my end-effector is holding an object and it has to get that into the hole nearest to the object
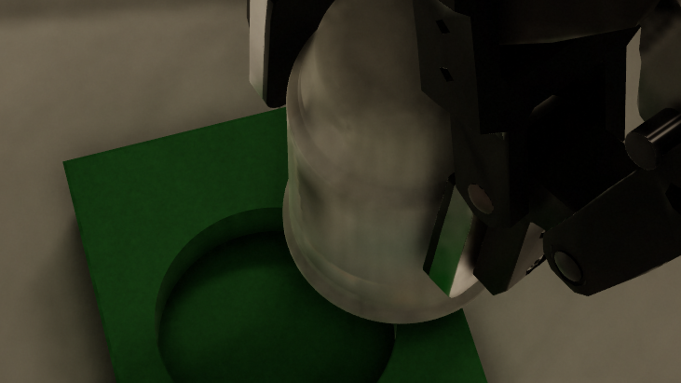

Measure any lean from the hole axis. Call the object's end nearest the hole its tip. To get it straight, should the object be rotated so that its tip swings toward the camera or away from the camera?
Toward the camera

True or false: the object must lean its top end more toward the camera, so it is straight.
False

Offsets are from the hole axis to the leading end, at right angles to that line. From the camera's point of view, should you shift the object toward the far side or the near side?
The near side

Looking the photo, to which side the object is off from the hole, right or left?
Right

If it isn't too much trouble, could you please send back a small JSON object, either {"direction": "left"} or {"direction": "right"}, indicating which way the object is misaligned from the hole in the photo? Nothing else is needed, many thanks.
{"direction": "right"}
